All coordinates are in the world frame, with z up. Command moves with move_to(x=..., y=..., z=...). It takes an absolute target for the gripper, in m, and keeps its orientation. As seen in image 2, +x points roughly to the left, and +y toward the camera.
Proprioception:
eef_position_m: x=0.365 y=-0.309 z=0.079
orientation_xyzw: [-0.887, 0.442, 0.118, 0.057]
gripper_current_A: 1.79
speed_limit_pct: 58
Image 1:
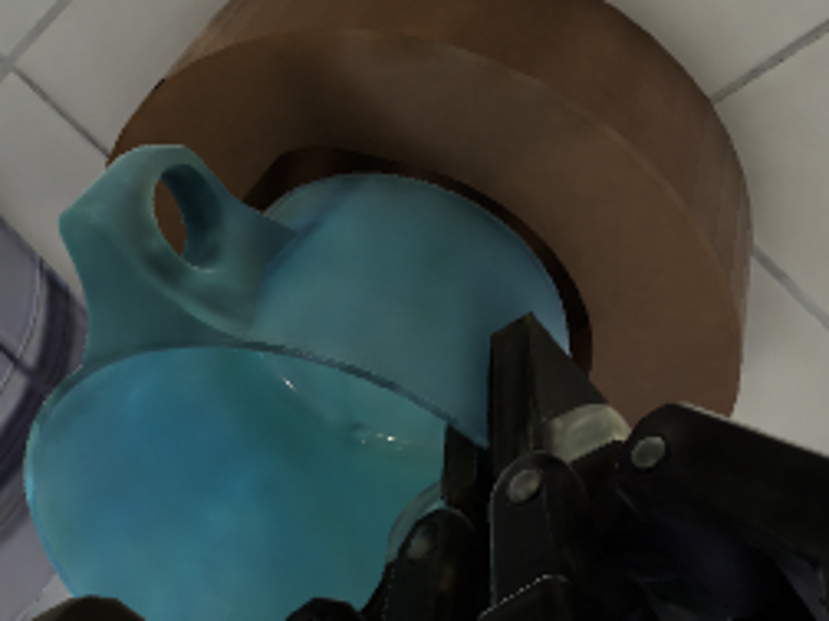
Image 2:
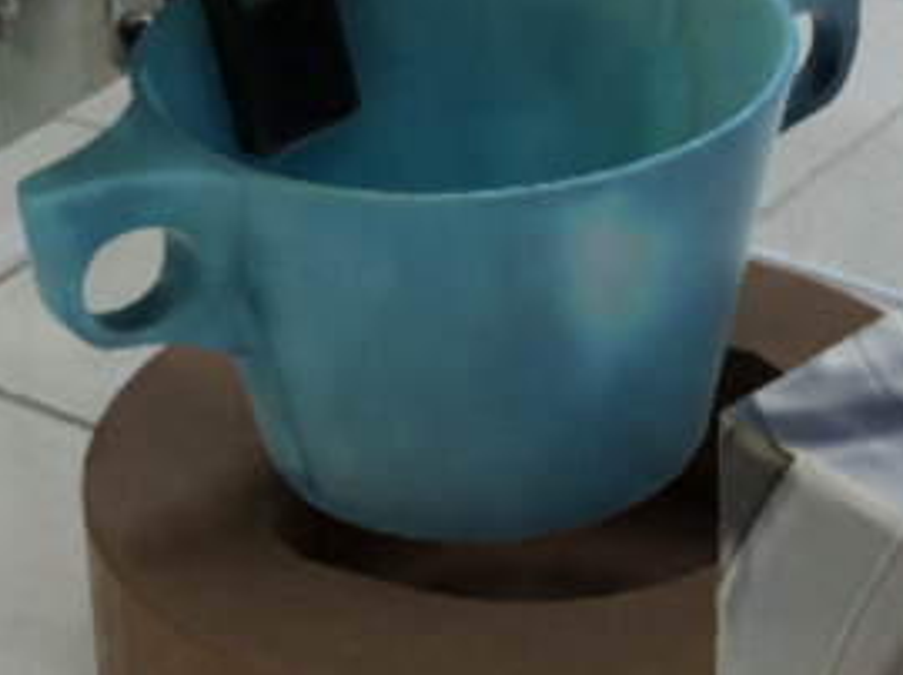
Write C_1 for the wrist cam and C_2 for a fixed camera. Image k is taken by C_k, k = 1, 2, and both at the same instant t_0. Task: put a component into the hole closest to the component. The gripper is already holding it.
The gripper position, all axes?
x=0.365 y=-0.309 z=0.079
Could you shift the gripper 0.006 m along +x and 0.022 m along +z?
move_to(x=0.371, y=-0.309, z=0.101)
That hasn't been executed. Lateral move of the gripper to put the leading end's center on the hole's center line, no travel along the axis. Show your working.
Now at x=0.365 y=-0.309 z=0.079
Move by x=-0.008 y=0.003 z=0.000
x: 0.365 - 0.008 = 0.357
y: -0.309 + 0.003 = -0.306
z: 0.079 + 0.000 = 0.079
So: move_to(x=0.357, y=-0.306, z=0.079)
